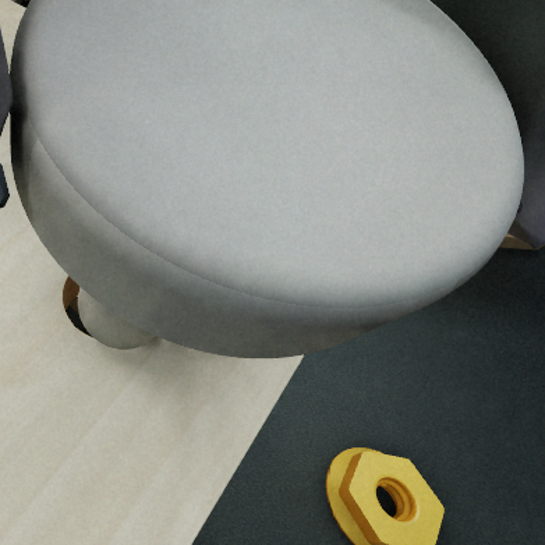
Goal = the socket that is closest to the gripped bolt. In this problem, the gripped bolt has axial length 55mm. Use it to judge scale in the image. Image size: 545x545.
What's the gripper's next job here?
Swing the gripped bolt's tail end 6° left and 8° away from the camera, pivoting on its bottom. Move the gripped bolt 2.3 mm left and 2.5 mm away from the camera. Then push it straight in.
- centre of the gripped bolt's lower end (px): x=120, y=305
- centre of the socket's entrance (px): x=108, y=296
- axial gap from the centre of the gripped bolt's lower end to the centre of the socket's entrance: 2.7 mm
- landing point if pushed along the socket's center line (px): x=119, y=312
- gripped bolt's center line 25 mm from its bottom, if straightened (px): x=141, y=214
